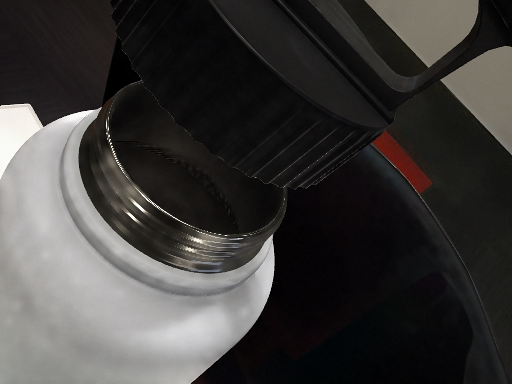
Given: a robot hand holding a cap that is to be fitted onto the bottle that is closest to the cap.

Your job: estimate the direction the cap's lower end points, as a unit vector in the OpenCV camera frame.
[-0.65, 0.56, 0.52]
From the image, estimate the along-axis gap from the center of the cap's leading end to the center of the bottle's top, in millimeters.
27.0 mm
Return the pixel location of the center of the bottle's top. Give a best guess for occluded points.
(203, 152)
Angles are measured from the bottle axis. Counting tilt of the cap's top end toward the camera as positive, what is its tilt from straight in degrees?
-5.1°
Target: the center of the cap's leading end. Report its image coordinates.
(231, 75)
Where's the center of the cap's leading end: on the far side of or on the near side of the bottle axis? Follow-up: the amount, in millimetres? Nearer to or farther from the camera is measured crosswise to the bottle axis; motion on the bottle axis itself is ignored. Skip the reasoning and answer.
near side, 3.1 mm
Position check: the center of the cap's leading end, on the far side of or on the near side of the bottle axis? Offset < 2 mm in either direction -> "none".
near side
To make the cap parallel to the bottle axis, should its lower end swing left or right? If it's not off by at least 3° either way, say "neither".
right
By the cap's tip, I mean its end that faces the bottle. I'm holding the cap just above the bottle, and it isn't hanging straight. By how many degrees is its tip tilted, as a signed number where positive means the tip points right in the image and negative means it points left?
-7.6°
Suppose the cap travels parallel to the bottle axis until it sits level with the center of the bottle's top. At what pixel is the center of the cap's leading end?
(182, 145)
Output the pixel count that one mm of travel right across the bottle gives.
3.6
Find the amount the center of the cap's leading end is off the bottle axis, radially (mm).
6.7 mm
